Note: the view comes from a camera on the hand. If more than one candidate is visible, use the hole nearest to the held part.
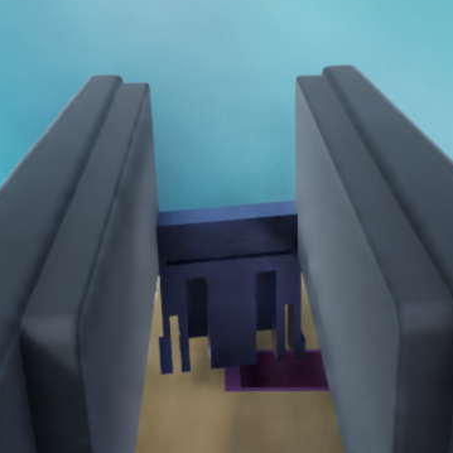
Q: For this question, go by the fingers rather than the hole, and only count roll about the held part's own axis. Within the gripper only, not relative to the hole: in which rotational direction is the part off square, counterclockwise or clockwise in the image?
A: Counterclockwise
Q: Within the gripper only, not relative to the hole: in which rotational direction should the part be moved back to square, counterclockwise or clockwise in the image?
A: Clockwise
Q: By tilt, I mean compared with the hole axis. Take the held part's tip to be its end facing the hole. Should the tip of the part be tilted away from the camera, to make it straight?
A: No
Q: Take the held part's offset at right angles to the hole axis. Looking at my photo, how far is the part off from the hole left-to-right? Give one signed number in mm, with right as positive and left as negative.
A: -12.0 mm
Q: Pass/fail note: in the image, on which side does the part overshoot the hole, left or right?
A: Left
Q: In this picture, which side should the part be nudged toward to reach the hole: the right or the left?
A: It should be nudged toward the right.
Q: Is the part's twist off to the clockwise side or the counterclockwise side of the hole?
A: counterclockwise
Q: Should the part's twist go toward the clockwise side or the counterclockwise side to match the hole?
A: clockwise
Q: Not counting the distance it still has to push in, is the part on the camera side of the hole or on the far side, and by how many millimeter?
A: On the camera side, 4.4 mm.
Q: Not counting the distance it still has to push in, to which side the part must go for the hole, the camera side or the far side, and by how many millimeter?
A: To the far side, 4.4 mm.
